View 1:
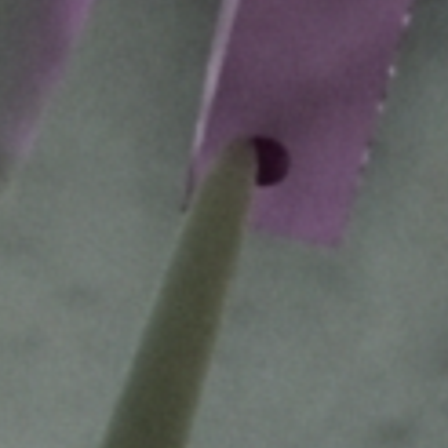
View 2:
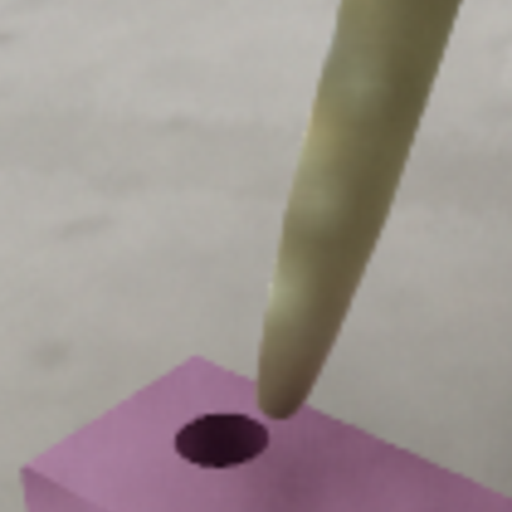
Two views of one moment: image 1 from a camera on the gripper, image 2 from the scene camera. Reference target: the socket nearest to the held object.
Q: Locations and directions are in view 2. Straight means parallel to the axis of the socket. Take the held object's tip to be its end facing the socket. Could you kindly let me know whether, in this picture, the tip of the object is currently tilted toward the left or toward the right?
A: The tip is tilted toward the left.

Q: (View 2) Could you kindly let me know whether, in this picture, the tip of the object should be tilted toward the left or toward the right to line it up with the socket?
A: The tip should be tilted toward the right.

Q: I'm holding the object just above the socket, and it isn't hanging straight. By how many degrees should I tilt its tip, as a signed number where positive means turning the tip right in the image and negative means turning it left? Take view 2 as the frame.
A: 15°

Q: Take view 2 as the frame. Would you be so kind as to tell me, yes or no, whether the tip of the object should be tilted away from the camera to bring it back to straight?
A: No

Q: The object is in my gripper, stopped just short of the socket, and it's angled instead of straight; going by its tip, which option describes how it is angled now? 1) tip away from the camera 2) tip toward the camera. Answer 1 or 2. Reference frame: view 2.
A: 1

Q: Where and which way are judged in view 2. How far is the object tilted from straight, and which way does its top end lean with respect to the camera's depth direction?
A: 9 degrees, top end toward the camera

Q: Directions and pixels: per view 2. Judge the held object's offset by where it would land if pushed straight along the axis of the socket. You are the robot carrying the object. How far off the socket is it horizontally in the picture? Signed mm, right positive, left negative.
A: +3 mm
